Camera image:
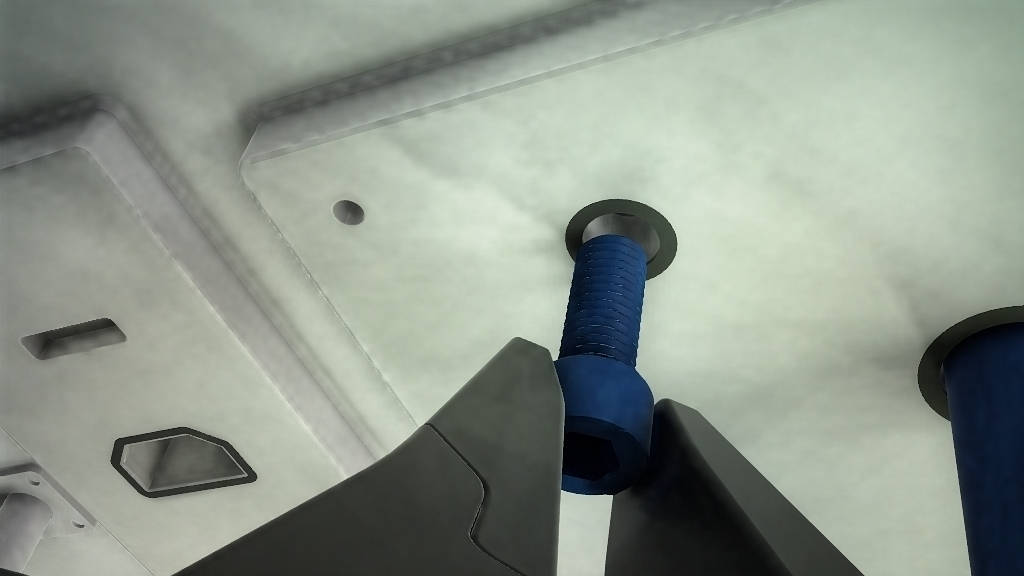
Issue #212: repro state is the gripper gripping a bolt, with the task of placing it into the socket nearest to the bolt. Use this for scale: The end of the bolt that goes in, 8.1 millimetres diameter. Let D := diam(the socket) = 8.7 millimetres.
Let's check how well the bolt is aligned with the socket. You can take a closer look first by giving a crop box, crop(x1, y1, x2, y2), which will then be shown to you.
crop(380, 130, 770, 520)
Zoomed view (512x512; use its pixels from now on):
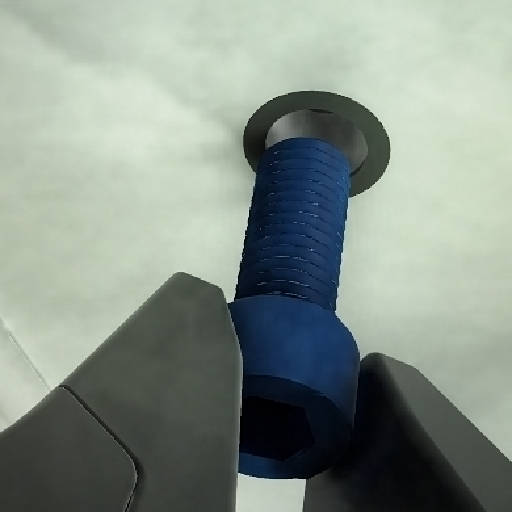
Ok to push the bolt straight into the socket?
No. Shift the bolt 1 mm right and 2 mm to the near side. Then push it straight in.
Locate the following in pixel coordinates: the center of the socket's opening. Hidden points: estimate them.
(316, 148)
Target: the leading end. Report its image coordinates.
(304, 171)
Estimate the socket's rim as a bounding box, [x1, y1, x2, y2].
[265, 108, 367, 185]
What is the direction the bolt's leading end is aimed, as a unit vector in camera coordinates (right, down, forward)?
[0.16, -0.69, 0.70]
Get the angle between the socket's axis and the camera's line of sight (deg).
41.5 deg
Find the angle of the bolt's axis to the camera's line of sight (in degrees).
43.0 deg
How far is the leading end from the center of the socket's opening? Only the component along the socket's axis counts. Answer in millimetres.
1 mm
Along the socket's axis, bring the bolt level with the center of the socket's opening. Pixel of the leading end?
(305, 160)
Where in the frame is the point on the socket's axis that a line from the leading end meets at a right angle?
(314, 159)
